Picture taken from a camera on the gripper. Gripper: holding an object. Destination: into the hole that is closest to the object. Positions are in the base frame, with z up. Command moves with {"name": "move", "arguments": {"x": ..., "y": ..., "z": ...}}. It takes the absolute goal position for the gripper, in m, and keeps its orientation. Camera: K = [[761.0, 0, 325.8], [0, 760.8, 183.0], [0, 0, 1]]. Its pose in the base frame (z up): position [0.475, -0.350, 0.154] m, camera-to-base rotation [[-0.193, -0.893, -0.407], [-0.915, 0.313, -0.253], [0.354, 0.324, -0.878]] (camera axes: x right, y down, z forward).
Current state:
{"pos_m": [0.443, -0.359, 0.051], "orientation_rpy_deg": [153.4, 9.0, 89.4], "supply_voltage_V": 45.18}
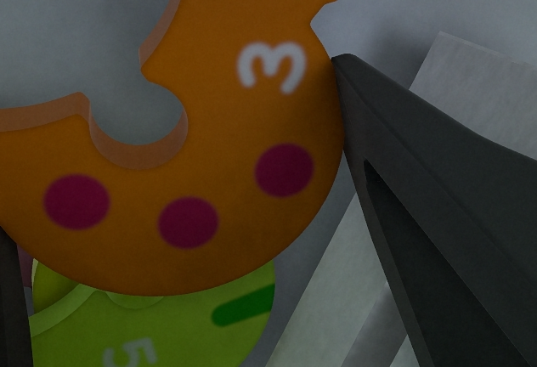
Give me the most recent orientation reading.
[153.4, 9.0, 89.4]
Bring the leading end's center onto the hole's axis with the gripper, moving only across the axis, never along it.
{"name": "move", "arguments": {"x": 0.443, "y": -0.359, "z": 0.051}}
